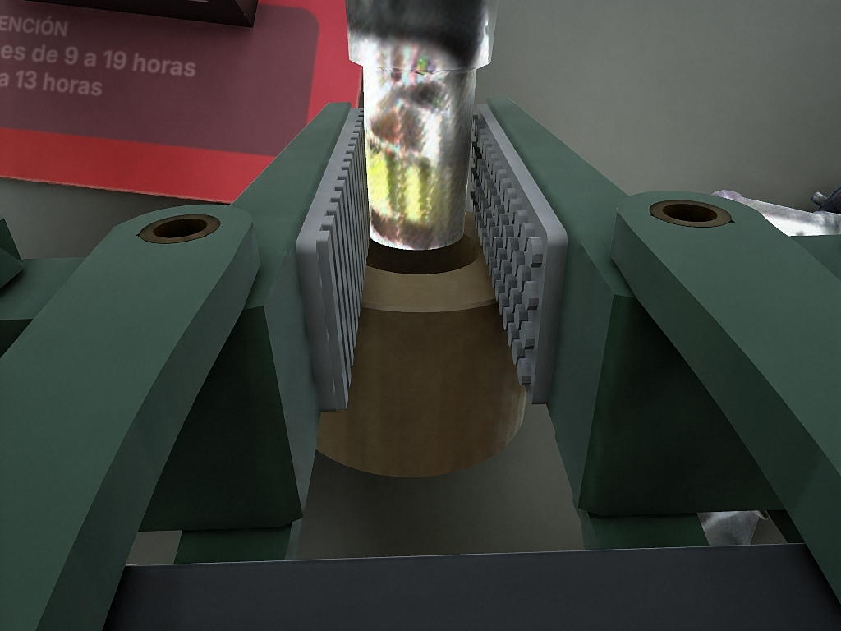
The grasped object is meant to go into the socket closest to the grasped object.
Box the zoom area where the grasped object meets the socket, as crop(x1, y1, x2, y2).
crop(220, 0, 620, 400)
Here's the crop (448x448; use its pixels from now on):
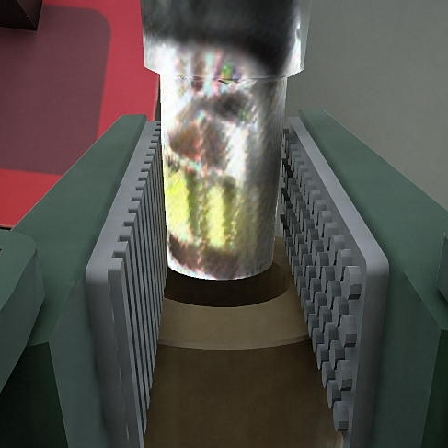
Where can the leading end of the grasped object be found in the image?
(218, 258)
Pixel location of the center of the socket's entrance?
(215, 275)
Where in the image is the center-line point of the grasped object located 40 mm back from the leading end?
(223, 14)
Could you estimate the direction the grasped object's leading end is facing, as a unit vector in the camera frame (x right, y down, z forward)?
[-0.03, 0.87, 0.50]
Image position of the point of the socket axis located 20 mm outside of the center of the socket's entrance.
(219, 160)
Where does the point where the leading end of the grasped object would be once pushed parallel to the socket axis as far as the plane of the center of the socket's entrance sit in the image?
(218, 262)
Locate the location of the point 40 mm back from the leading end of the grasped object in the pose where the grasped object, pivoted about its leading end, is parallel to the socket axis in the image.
(226, 14)
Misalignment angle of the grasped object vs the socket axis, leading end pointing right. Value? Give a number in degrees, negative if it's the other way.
1
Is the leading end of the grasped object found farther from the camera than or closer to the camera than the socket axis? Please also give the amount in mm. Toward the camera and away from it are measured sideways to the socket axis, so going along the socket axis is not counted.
farther, 6.3 mm
